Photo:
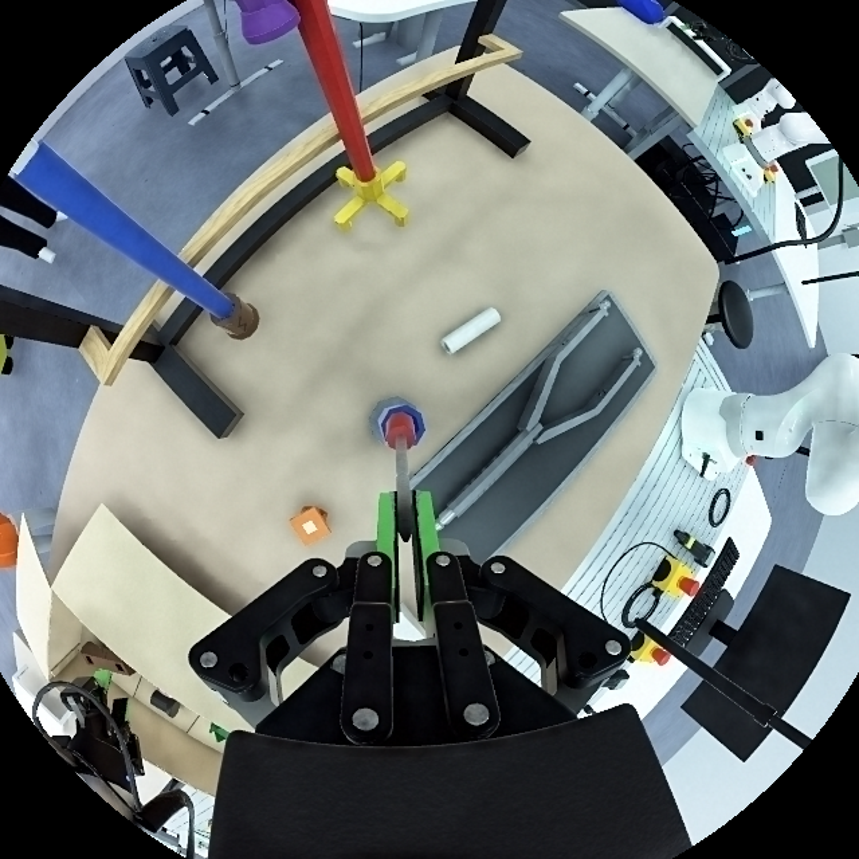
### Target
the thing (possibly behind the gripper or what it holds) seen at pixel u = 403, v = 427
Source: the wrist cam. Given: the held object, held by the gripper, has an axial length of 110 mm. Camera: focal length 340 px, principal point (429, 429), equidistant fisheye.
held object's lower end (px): (400, 424)
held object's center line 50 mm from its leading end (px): (402, 463)
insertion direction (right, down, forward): [-0.18, -0.07, 0.98]
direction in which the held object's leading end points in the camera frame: [-0.09, -0.46, 0.88]
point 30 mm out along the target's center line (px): (408, 430)
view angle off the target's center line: 7°
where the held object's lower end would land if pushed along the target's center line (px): (399, 423)
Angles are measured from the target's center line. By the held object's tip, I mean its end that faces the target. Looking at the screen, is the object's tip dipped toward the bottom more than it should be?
No
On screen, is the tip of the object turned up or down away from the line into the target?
up
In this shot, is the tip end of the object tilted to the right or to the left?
It's tilted to the right.
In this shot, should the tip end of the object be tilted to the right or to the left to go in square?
It should be tilted to the left.
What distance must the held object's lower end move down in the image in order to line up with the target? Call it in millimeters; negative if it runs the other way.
+2
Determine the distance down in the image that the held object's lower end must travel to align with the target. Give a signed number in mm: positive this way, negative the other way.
+2
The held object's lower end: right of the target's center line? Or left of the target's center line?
left
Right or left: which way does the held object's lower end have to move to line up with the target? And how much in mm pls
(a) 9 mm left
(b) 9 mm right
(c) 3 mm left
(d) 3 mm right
d
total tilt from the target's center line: 24°
